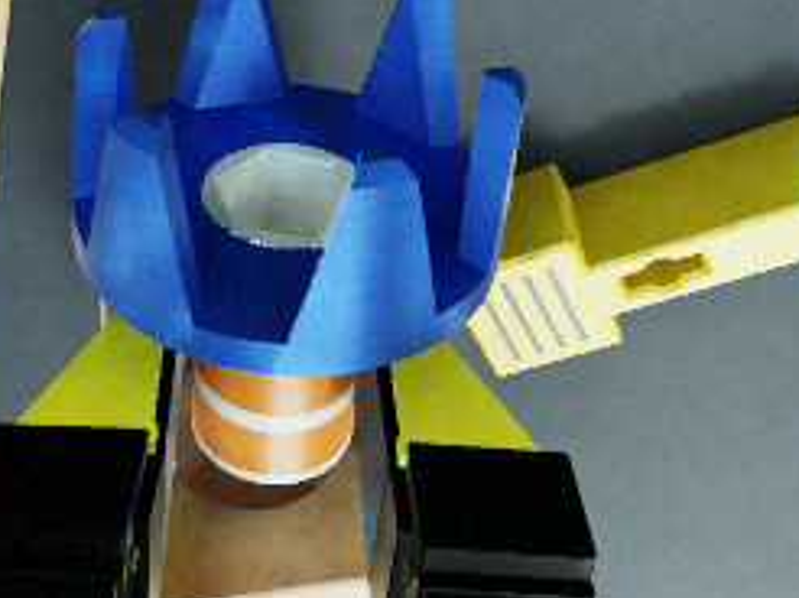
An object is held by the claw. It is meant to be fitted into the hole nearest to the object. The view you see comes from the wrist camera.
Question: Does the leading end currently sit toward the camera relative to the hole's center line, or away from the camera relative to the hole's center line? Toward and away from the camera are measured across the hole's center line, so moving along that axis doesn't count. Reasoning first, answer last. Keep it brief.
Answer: Leading end at (272, 420), hole at (252, 425)
Gap along the axis ≈ 4.3 mm
Pushed straight in, it lands at (270, 438)
Its miss has a component of 11.9 px toward the camera
Scale that way ≈ 5.73 px/mm
Offset = 11.9 / 5.73 = 2.1 mm
Final answer: toward
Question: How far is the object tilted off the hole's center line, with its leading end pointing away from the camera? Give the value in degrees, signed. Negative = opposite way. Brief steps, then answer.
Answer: If it were straight, the object would be seen about 36° from end-on
It's seen about 44° from end-on
Its back end leans 44 - 36 = 8° away from the camera, so its leading end points toward the camera
Final answer: -8
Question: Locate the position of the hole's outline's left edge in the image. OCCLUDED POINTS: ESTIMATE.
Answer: (160, 419)
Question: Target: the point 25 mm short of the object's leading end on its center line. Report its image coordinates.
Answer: (281, 287)
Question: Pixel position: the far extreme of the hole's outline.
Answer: (257, 350)
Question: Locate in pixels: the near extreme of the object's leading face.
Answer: (268, 485)
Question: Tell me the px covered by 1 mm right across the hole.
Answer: 6.5
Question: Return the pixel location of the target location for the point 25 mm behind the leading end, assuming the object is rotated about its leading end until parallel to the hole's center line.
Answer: (279, 305)
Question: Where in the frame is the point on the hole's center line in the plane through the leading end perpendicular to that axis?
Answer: (253, 407)
